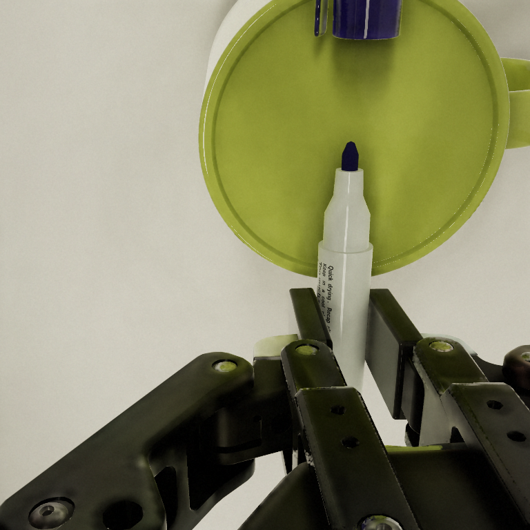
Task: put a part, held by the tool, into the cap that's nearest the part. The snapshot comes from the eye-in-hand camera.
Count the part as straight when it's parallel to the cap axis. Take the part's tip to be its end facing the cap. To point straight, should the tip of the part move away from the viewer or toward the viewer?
toward

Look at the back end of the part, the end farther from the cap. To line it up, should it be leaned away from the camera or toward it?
Away

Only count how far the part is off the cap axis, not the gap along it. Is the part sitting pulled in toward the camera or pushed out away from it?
Pushed out away from the camera, 4 mm.

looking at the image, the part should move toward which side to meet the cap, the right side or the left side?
the right side

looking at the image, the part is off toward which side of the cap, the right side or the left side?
the left side

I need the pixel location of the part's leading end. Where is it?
[351, 141]

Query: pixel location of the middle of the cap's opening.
[365, 35]

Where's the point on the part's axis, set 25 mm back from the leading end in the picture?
[346, 232]

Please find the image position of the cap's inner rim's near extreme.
[365, 39]

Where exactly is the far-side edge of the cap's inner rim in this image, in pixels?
[365, 32]

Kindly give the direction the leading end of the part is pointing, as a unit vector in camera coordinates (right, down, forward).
[0.00, -0.94, -0.34]

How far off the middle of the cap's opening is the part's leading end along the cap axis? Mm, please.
26 mm

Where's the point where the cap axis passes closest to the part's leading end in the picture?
[359, 145]

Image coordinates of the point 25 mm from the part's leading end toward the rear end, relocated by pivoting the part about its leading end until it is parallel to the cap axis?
[346, 228]

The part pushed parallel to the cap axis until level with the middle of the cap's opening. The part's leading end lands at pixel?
[356, 33]
